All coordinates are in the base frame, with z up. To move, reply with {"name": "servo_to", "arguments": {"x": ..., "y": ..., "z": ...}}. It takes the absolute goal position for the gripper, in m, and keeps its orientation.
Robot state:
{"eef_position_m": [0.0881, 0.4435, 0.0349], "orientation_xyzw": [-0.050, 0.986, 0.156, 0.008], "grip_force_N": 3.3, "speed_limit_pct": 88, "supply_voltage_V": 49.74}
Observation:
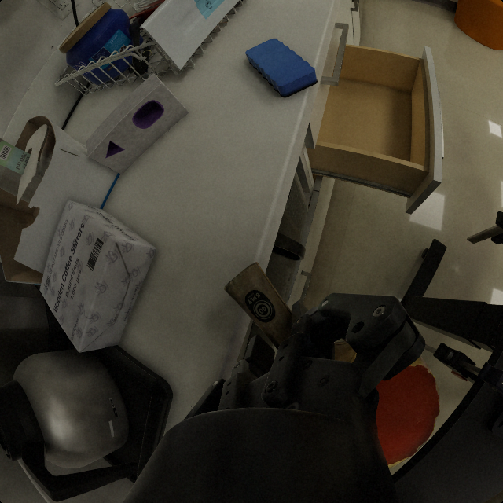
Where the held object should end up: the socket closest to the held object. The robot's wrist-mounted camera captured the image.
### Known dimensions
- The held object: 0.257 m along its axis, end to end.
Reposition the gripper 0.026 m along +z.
{"name": "servo_to", "arguments": {"x": 0.0881, "y": 0.4435, "z": 0.0609}}
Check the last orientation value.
[-0.050, 0.986, 0.156, 0.008]
